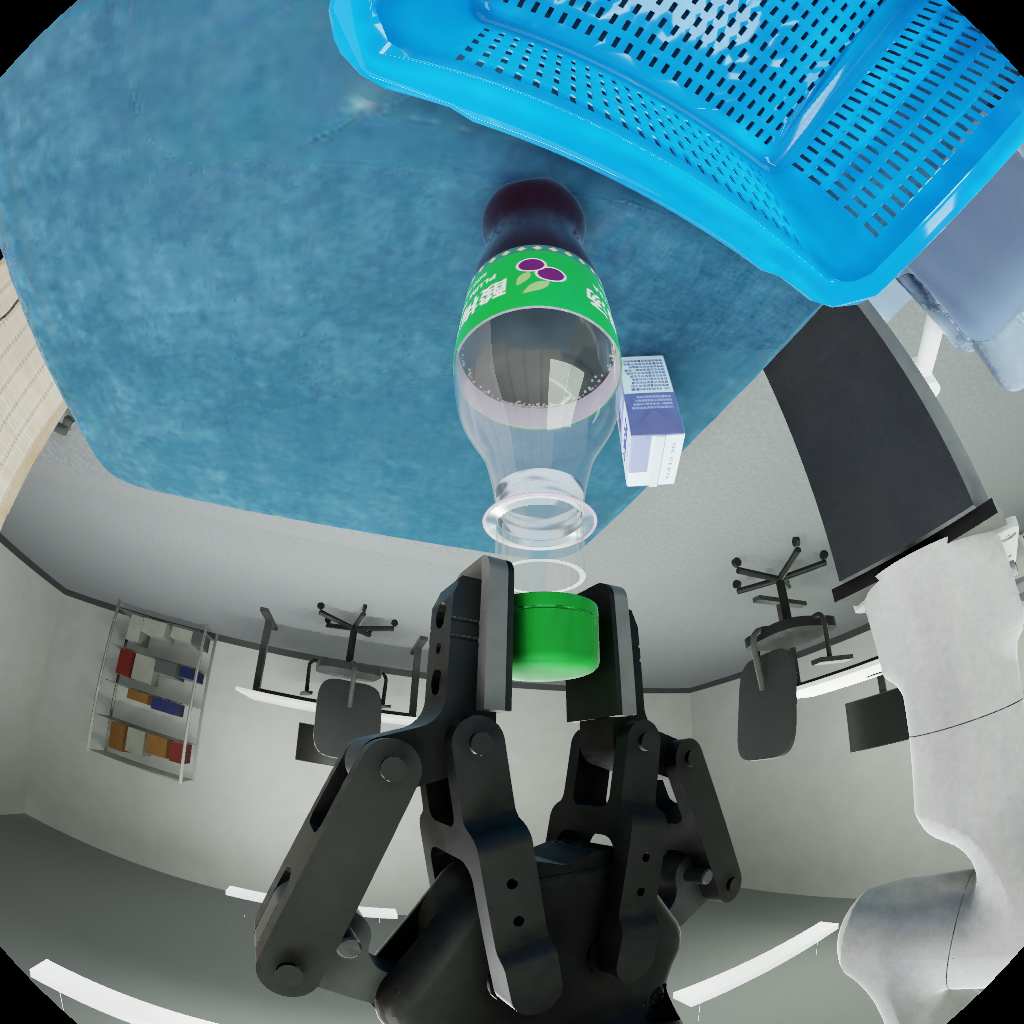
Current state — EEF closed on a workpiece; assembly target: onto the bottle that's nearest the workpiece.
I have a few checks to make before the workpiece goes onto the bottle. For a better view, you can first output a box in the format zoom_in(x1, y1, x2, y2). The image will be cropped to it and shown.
zoom_in(450, 510, 650, 710)
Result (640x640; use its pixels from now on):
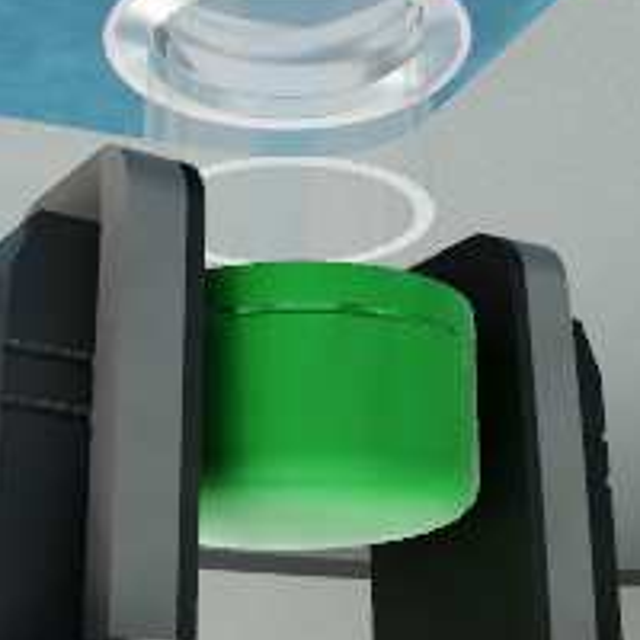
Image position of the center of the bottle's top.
(287, 218)
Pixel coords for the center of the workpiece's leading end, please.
(291, 323)
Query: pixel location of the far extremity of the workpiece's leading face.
(291, 374)
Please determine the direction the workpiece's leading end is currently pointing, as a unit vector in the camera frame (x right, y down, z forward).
[0.01, -0.86, 0.51]
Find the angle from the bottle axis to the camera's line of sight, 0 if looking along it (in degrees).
67 degrees
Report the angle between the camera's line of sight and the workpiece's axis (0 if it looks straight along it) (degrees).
72 degrees
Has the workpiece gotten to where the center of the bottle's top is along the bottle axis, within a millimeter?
no
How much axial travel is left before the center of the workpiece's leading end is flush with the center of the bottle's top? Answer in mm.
8.5 mm
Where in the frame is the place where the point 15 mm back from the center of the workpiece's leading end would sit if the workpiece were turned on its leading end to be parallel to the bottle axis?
(291, 496)
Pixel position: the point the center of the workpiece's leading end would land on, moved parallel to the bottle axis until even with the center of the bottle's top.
(291, 230)
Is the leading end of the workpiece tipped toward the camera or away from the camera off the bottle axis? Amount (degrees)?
0 degrees
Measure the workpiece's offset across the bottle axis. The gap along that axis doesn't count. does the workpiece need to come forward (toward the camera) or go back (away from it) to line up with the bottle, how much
forward, 2.8 mm
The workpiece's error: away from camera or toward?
Away from the camera.
